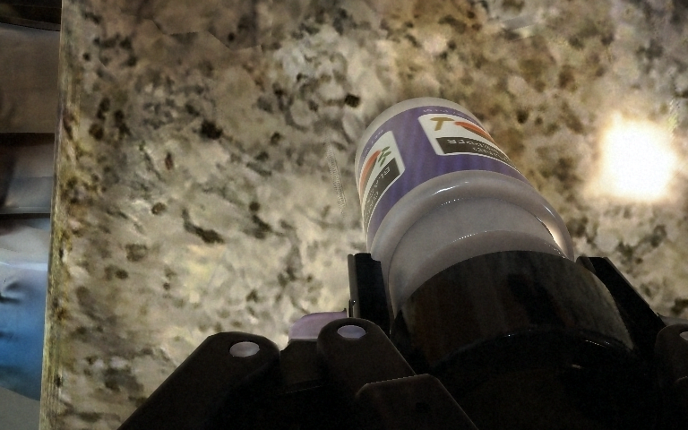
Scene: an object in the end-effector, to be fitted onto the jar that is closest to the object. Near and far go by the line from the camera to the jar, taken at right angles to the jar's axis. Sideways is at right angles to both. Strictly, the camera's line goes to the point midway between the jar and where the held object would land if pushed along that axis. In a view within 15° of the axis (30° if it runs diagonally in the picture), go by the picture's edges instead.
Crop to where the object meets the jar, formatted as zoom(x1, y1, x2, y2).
zoom(330, 80, 680, 430)
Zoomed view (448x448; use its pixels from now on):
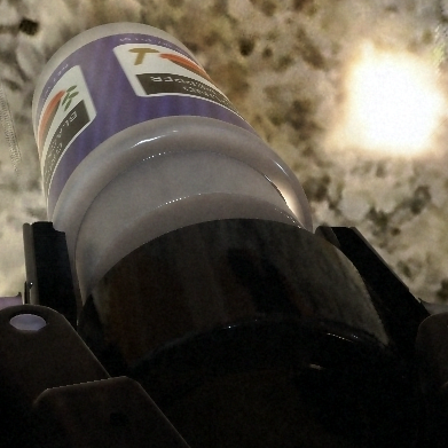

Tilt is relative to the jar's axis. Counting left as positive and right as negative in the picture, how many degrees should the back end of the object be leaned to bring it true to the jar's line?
-5°

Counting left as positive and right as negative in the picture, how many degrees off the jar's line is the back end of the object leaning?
5°

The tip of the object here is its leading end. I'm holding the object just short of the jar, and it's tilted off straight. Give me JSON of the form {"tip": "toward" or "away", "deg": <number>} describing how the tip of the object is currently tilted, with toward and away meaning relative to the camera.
{"tip": "toward", "deg": 10}

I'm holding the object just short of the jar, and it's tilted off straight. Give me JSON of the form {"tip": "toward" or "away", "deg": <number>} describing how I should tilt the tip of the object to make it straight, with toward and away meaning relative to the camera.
{"tip": "away", "deg": 10}

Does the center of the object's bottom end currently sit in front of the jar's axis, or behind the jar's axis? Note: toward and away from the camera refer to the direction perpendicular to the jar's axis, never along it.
Behind
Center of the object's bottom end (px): [221, 335]
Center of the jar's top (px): [207, 305]
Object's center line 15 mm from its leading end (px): [242, 410]
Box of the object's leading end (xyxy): [75, 217, 369, 435]
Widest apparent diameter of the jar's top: 246 px
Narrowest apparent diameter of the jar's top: 209 px
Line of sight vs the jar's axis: 32°
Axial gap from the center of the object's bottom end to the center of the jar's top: 6.2 mm
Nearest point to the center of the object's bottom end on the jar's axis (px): [216, 325]
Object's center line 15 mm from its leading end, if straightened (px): [246, 393]
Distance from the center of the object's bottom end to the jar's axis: 2.2 mm
